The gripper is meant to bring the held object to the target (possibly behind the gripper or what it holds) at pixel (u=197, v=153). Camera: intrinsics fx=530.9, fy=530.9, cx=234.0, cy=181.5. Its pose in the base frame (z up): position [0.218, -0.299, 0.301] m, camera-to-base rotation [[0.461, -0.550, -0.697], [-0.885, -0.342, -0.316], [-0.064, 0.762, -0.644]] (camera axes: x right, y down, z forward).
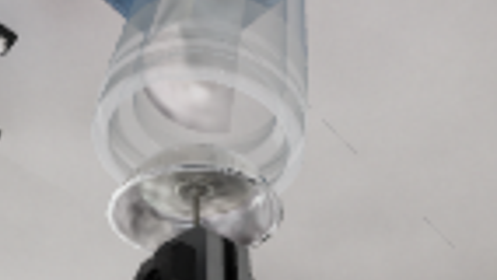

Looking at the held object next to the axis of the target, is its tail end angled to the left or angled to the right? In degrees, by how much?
6° right
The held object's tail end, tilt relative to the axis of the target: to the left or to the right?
right
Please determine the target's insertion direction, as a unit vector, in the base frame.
[0.00, 0.00, -1.00]
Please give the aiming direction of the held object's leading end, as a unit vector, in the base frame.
[0.02, 0.13, -0.99]
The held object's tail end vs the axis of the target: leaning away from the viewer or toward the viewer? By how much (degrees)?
4° away
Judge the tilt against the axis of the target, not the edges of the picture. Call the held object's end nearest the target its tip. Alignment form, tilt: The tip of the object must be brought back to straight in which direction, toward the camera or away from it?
The tip must be brought back 4° away from the camera.
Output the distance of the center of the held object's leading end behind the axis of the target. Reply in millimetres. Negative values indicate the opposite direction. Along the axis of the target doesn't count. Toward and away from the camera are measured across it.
3.2
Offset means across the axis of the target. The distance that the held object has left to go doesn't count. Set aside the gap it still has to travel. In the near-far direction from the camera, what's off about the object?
It's too far from the camera.
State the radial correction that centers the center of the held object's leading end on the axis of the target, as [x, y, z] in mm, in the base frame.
[2.8, 1.5, 0.0]
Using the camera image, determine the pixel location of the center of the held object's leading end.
(196, 175)
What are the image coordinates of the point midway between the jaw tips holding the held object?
(198, 272)
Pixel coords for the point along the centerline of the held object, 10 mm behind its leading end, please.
(196, 204)
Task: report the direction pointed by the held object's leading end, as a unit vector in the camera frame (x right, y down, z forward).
[-0.04, -0.81, 0.58]
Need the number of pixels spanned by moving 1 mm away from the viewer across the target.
2.3
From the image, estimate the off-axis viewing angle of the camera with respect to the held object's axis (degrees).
54
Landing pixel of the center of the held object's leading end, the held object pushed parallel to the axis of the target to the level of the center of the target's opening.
(198, 160)
